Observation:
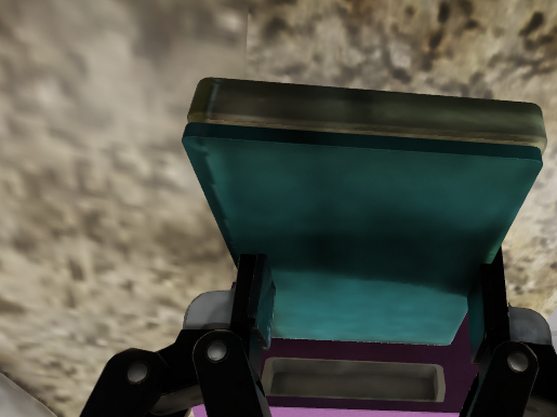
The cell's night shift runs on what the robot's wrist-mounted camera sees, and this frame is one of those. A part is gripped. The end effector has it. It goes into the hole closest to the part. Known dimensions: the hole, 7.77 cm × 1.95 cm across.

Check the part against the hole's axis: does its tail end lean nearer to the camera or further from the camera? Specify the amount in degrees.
Nearer, 20 degrees

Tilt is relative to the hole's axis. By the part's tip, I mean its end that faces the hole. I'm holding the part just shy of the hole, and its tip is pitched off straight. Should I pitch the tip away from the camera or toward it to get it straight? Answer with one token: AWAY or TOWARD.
TOWARD

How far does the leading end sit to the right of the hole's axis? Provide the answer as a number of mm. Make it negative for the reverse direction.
0.8

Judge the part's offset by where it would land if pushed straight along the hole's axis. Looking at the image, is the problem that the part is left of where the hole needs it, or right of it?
It's right of it.

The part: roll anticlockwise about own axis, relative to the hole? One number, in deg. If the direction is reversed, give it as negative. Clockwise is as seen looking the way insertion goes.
-1

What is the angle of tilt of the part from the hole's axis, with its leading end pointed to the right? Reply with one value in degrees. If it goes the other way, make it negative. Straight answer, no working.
1

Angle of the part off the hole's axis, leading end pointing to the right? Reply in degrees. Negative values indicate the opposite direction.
1

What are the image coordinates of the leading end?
[362, 323]

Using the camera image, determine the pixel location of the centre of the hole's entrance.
[355, 379]

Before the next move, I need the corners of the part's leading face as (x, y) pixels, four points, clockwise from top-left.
[273, 300], [450, 309], [451, 346], [267, 338]

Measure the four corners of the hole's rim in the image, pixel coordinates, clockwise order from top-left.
[273, 358], [436, 365], [440, 400], [265, 394]

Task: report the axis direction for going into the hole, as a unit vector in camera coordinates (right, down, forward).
[-0.11, 0.76, 0.64]

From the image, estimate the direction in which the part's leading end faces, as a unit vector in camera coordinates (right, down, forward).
[-0.09, 0.49, 0.87]

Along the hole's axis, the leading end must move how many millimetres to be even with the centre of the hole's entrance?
38.2 mm

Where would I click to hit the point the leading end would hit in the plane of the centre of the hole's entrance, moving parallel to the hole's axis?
[357, 378]

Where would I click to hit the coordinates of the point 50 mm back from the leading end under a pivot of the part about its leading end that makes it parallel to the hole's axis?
[370, 226]
